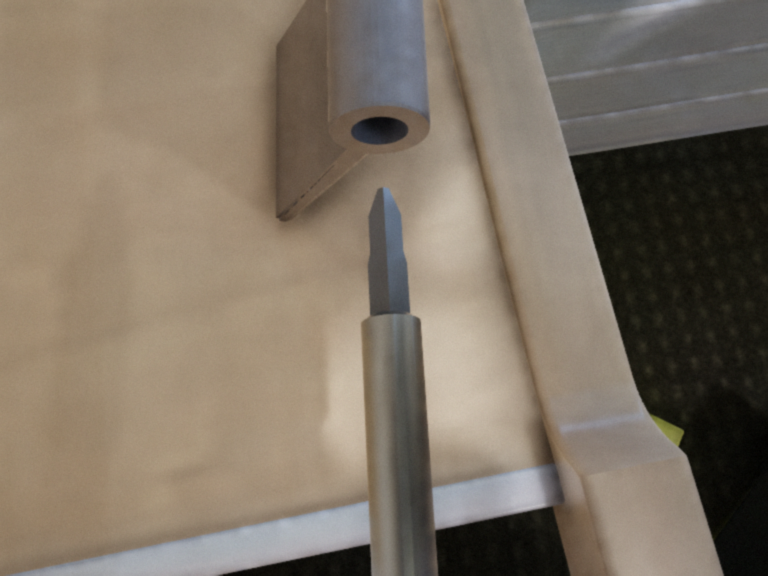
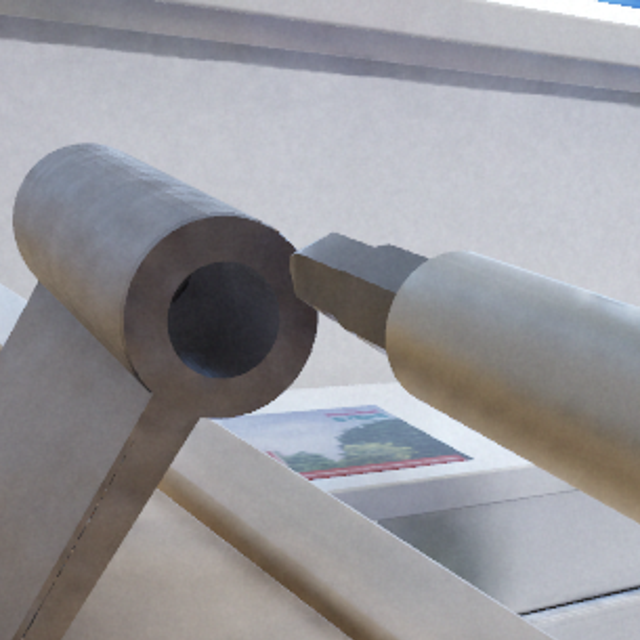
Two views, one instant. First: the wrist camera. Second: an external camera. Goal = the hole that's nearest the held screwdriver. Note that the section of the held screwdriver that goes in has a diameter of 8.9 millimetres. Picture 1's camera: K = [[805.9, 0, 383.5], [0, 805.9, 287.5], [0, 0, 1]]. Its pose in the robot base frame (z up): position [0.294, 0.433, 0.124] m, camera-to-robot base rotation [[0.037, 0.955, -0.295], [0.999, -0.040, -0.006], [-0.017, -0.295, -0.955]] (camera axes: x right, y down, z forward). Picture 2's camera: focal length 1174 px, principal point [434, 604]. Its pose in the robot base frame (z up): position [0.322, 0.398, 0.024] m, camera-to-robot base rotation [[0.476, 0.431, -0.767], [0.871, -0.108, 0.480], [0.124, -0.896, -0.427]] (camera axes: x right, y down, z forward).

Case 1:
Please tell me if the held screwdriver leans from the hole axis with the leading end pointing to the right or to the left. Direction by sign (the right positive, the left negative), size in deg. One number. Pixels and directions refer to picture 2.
-1
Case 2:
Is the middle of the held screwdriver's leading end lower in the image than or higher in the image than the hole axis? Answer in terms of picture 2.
Higher
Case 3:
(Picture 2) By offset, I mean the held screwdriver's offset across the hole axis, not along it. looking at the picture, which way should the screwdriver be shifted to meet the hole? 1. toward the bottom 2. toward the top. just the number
1
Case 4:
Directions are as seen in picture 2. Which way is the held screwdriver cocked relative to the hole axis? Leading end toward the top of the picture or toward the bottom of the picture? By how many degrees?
1 degree down
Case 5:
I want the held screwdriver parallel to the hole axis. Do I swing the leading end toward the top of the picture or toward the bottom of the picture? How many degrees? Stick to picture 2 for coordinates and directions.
1 degree up
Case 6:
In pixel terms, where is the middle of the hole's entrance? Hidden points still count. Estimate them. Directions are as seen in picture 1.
[379, 131]
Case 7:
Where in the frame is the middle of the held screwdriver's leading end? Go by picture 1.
[383, 189]
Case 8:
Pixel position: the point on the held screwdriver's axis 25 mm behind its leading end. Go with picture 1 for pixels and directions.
[391, 344]
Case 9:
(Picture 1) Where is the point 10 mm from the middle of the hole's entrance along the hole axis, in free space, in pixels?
[381, 184]
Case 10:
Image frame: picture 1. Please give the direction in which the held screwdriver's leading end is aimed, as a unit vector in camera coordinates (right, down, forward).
[-0.05, -0.95, 0.32]
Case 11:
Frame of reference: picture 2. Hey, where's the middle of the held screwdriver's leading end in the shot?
[301, 262]
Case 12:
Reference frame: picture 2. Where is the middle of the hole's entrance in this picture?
[224, 321]
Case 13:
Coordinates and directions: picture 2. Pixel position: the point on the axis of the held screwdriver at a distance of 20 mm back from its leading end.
[439, 323]
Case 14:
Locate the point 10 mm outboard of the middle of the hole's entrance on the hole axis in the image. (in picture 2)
[268, 353]
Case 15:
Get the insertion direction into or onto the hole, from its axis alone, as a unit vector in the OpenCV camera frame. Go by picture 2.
[-0.48, -0.43, 0.77]
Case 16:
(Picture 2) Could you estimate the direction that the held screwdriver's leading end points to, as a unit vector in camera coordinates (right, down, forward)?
[-0.49, -0.40, 0.77]
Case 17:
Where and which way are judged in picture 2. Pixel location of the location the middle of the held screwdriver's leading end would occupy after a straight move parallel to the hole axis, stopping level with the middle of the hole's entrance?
[232, 225]
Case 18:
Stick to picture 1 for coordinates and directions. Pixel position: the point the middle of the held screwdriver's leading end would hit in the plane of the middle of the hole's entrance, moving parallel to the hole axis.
[380, 107]
